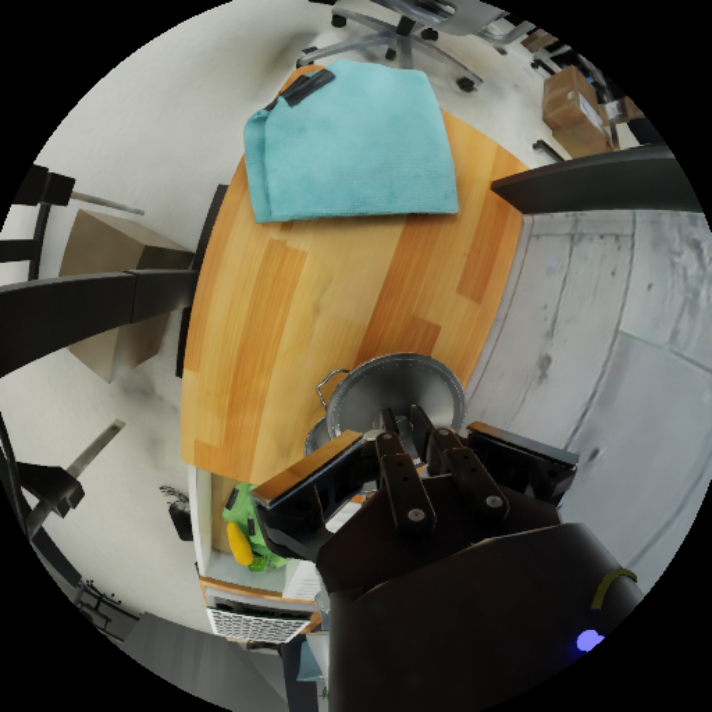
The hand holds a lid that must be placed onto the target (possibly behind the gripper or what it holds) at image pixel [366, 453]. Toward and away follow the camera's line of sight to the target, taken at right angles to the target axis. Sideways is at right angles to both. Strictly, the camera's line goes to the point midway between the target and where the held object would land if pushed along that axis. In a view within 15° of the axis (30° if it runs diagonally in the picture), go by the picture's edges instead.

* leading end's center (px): (398, 419)
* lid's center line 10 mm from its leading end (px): (400, 427)
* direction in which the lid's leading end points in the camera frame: [-0.02, -0.33, 0.94]
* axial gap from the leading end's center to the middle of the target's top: 12.6 mm
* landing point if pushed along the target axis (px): (393, 410)

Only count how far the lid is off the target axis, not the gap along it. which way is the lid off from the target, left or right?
right

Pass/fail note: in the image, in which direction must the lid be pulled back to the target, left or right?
Left

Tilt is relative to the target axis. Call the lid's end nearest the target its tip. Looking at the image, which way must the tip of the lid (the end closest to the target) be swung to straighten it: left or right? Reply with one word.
left

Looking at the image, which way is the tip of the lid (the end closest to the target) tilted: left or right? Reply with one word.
right

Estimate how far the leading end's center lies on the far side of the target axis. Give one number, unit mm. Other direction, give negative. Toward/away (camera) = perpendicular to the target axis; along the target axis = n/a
-28.3

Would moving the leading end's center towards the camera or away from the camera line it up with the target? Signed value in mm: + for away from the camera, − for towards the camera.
28.3
